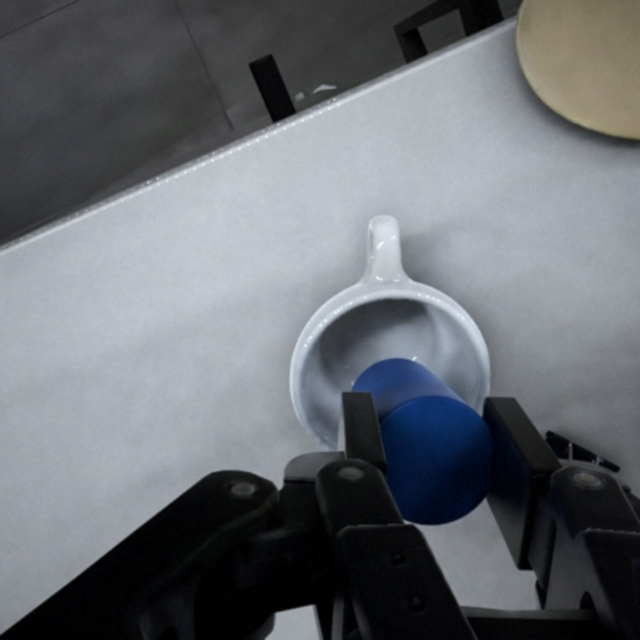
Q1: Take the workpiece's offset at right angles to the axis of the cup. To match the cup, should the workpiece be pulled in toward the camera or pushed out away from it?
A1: Pulled in

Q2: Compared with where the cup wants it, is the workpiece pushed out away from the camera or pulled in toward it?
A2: Pushed out

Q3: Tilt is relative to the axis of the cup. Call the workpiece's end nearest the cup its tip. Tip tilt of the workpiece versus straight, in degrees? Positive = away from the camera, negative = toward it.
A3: +12°

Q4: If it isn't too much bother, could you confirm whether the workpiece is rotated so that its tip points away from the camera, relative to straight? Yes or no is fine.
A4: Yes
